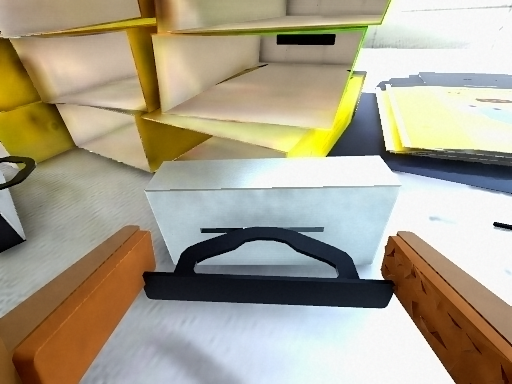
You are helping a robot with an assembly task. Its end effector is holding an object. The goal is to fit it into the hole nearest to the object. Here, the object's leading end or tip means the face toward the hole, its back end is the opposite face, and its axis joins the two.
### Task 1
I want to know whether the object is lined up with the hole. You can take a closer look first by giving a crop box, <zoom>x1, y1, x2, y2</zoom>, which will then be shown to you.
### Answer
<zoom>100, 114, 370, 384</zoom>
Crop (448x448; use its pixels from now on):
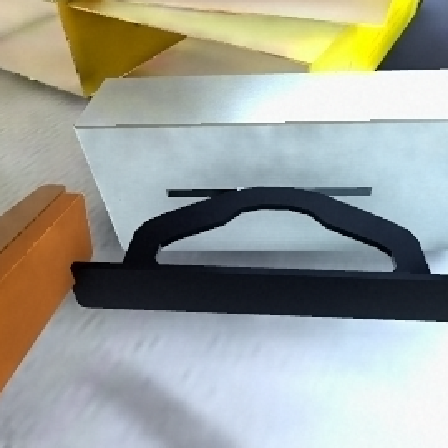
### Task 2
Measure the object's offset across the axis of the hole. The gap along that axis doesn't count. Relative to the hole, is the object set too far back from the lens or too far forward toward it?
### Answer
Too far forward toward the lens, 14.1 mm.
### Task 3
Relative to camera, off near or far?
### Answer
Near
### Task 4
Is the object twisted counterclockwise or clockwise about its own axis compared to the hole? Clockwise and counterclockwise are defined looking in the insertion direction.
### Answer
Clockwise
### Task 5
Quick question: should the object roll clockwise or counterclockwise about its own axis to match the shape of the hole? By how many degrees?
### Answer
Counterclockwise, 2 deg
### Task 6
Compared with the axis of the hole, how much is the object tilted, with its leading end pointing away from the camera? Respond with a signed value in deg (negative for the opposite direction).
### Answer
+5
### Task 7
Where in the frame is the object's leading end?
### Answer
(275, 189)
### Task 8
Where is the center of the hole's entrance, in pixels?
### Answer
(267, 192)
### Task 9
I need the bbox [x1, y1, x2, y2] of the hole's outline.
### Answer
[165, 187, 371, 197]
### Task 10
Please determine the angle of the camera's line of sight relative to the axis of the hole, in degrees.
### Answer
46 deg
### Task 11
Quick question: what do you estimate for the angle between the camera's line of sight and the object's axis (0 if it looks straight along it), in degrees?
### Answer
41 deg
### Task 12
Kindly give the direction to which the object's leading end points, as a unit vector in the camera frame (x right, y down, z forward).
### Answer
[0.05, -0.53, 0.85]
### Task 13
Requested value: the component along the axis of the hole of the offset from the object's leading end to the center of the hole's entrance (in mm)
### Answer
12.8 mm
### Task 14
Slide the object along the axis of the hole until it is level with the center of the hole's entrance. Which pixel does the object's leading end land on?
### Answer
(275, 149)
